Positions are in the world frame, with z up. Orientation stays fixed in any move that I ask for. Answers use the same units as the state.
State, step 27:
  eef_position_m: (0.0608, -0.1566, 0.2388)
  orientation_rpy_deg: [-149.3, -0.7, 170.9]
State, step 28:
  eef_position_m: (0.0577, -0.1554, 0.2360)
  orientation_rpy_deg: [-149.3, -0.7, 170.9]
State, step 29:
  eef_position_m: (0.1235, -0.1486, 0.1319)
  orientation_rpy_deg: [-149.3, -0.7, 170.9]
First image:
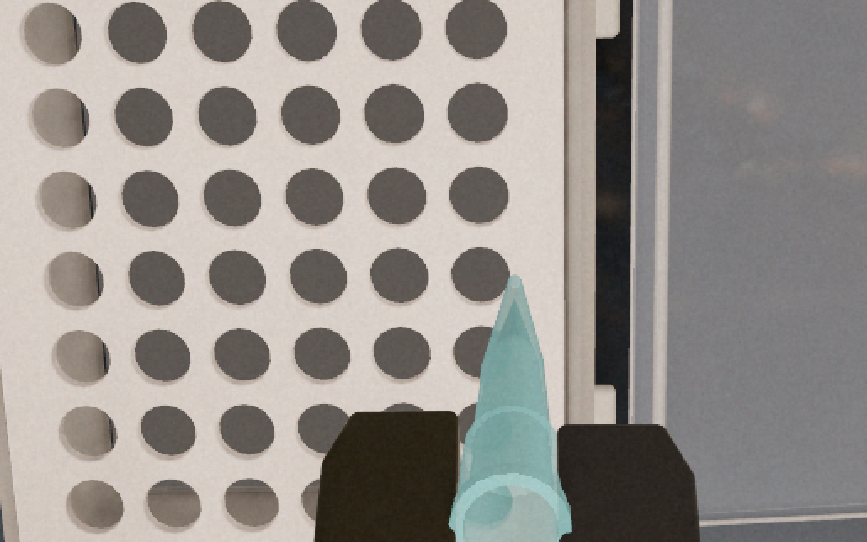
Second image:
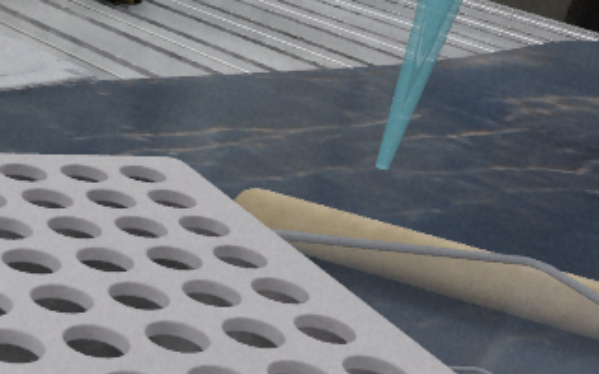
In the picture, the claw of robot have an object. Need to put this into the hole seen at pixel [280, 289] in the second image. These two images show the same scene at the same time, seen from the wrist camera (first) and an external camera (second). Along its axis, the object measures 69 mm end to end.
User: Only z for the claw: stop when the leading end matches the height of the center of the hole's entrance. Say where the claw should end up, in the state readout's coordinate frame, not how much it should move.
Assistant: (0.1235, -0.1486, 0.1123)
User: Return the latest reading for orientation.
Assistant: [-149.3, -0.7, 170.9]
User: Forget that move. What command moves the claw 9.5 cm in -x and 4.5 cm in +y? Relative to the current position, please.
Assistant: (-0.0950, 0.0450, 0.0000)
